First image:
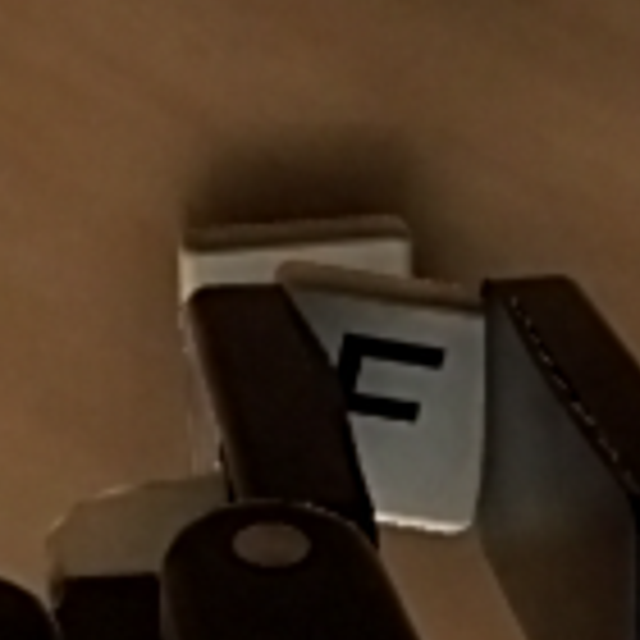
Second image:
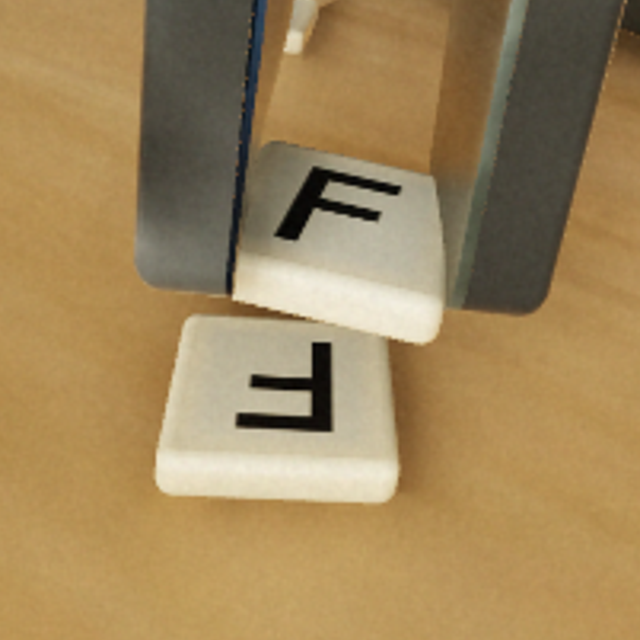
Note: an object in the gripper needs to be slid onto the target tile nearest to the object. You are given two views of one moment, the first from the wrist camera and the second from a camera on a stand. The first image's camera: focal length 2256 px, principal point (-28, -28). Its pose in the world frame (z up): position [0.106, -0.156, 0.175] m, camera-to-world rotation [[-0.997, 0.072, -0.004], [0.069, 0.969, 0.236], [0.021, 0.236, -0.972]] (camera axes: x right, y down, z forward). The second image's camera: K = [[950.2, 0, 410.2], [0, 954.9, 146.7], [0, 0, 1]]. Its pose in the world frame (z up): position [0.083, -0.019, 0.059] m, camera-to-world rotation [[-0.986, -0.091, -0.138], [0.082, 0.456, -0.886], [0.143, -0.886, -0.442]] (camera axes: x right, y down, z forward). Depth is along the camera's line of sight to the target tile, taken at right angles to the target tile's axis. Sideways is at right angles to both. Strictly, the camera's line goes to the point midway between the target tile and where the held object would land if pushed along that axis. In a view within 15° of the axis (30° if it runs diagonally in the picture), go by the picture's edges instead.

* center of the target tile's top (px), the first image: (302, 344)
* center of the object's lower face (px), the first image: (369, 384)
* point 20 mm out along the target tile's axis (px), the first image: (346, 453)
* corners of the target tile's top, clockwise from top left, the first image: (180, 243), (415, 226), (420, 443), (191, 460)
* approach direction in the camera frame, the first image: [-0.02, -0.24, 0.97]
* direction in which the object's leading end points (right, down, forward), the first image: [-0.03, -0.27, 0.96]
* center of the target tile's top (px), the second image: (284, 382)
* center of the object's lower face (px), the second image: (337, 253)
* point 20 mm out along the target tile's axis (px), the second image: (307, 174)
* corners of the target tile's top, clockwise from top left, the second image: (184, 306), (388, 320), (403, 472), (152, 461)
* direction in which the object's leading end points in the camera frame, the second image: [-0.15, 0.87, 0.47]
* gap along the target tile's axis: 12 mm
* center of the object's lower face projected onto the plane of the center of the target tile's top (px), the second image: (322, 371)
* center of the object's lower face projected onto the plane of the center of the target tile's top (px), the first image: (340, 322)

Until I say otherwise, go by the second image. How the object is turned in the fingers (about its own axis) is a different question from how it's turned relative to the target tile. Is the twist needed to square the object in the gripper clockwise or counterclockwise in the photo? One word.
counterclockwise

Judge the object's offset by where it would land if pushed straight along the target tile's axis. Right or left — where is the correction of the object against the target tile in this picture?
Left

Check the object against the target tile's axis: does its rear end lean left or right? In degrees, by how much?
right, 1°

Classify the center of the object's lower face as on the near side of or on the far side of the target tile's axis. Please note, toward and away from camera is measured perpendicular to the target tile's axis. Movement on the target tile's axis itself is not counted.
far side

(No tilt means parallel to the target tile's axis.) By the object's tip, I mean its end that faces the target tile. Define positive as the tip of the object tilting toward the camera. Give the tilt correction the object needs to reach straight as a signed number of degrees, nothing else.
2

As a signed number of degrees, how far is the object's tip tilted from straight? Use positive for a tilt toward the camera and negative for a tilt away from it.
-2°

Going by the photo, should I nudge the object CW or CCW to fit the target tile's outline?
Nudge it 15° CCW.

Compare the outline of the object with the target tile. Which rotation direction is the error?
Clockwise
